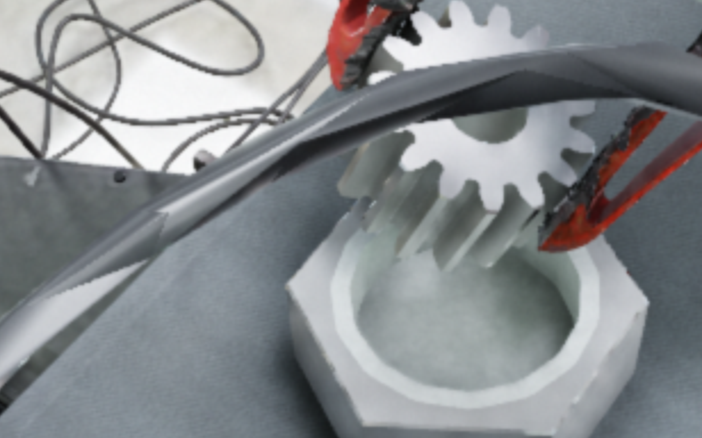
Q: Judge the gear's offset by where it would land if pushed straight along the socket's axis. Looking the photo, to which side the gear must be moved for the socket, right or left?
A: Right

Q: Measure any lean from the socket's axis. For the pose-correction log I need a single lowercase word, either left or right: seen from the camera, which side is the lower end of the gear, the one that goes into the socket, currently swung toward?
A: left

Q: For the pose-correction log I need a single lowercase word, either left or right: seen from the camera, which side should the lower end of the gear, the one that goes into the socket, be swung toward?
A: right

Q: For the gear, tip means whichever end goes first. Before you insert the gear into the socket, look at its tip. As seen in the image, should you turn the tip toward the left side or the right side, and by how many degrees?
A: The right side, 19 degrees

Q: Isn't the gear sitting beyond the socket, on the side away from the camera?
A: Yes

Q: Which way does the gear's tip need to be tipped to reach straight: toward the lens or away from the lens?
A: Toward the lens, by 9°.

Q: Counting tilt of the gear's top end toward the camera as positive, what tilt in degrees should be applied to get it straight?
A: -9°
